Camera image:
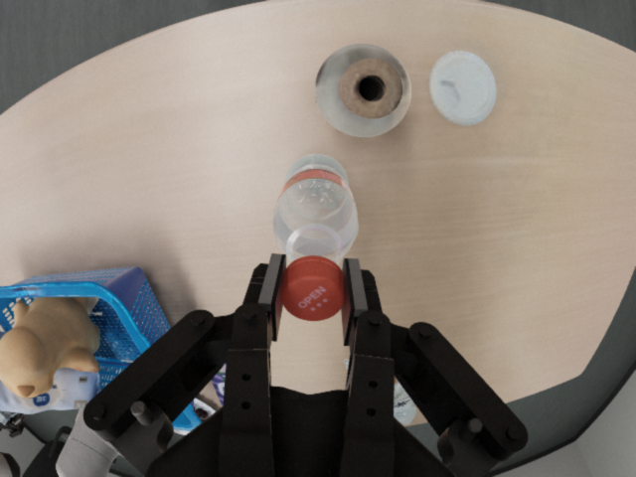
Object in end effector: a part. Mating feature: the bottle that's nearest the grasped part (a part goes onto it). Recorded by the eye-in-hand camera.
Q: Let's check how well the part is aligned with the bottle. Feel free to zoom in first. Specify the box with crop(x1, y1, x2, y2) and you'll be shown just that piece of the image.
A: crop(220, 190, 370, 340)
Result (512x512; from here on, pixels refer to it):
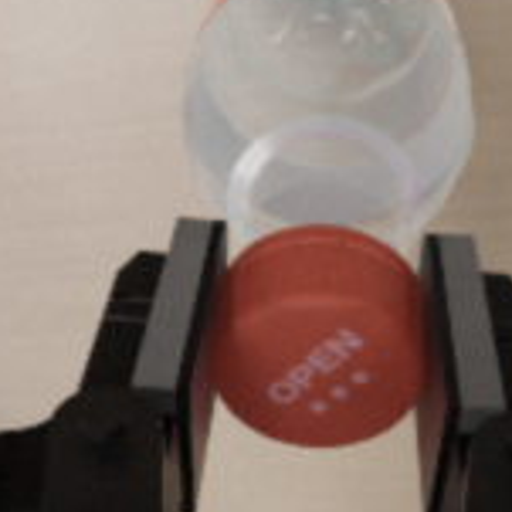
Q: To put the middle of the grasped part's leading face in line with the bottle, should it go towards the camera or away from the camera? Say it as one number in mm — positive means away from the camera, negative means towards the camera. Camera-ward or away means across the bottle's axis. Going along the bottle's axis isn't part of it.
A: -1.9
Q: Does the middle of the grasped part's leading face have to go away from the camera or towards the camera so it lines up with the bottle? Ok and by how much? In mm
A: 1.9 mm towards
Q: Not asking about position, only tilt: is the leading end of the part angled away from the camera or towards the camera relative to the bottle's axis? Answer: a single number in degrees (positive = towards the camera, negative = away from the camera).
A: +6
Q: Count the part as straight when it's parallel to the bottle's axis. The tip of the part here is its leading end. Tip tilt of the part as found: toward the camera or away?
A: As found, the tip is tilted 6° toward the camera.
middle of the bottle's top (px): [324, 208]
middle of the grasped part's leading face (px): [320, 307]
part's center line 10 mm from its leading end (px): [318, 355]
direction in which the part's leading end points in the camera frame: [0.02, -0.53, 0.85]
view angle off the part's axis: 40 deg
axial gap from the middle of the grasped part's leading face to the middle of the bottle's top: 25.4 mm
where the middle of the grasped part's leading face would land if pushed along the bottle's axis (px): [323, 218]
